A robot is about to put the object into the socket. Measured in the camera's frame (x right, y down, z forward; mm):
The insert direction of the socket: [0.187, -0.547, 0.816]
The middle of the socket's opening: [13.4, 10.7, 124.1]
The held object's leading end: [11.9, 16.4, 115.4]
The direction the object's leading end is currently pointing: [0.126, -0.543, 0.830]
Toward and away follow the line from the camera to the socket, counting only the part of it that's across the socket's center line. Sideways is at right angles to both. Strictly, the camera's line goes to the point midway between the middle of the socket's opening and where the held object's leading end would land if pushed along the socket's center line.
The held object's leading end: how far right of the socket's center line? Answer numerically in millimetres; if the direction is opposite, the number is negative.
0.4

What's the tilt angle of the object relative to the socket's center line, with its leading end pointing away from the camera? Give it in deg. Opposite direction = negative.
1

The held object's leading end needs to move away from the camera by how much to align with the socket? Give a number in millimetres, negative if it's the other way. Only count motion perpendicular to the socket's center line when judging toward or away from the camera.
0.1

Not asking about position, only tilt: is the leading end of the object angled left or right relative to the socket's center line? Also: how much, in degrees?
left, 3°
